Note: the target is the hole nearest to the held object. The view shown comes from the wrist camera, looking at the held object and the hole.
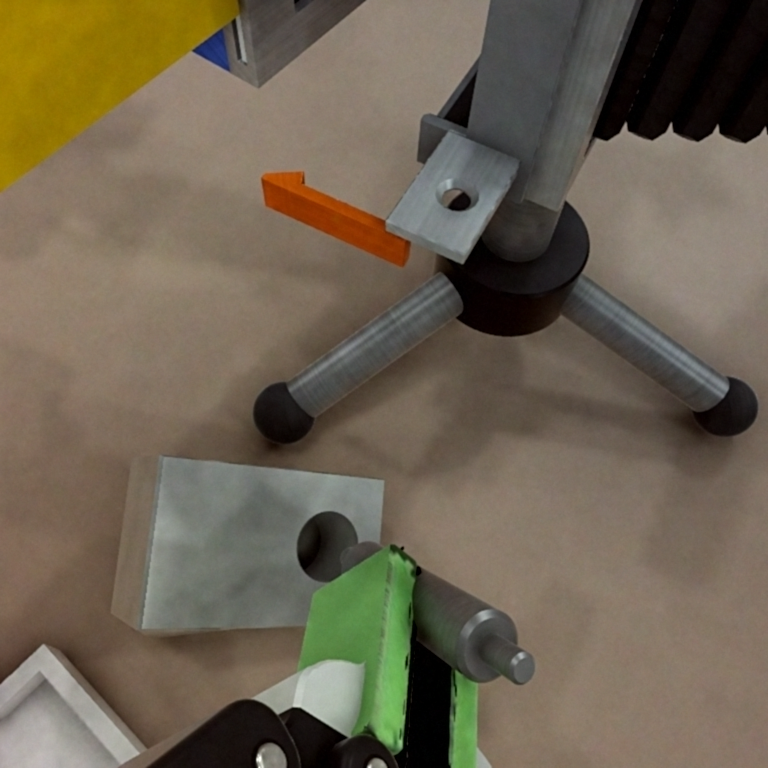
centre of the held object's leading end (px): (349, 556)
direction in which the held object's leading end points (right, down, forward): [-0.42, -0.03, 0.90]
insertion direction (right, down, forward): [-0.54, 0.11, 0.83]
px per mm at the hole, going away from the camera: 3.4
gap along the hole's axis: 14.9 mm
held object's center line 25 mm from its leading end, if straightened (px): (409, 567)
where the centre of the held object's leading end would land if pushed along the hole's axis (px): (319, 551)
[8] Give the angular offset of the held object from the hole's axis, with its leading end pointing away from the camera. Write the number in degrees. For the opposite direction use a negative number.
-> 6
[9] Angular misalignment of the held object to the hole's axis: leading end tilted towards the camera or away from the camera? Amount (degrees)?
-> 6° away
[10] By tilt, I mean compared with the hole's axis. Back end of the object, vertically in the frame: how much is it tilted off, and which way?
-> 10°, down
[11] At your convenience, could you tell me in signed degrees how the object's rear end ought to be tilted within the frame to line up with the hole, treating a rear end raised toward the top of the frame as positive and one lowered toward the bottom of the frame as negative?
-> +10°
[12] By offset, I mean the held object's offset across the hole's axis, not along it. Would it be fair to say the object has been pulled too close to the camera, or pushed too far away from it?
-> pulled
